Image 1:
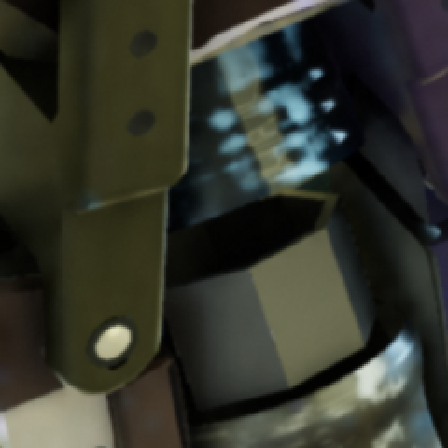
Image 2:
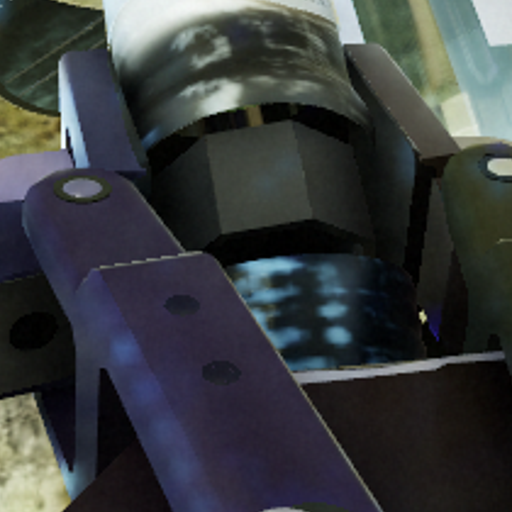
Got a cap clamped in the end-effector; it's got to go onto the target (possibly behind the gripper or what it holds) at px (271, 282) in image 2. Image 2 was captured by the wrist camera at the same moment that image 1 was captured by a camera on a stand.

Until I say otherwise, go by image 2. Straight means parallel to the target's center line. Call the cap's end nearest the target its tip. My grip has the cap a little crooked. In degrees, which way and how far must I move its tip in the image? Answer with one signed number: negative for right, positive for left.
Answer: 3°
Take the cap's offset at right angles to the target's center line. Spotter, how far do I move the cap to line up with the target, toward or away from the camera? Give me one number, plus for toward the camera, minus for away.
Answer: -3 mm
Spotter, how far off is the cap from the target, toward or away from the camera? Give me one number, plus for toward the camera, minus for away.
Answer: +3 mm
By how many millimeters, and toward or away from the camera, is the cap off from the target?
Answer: 3 mm toward the camera.
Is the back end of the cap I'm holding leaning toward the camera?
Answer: No.
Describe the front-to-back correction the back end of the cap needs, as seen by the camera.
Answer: Leaning toward the camera
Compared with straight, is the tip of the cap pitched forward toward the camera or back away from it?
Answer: The tip is pitched forward toward the camera.
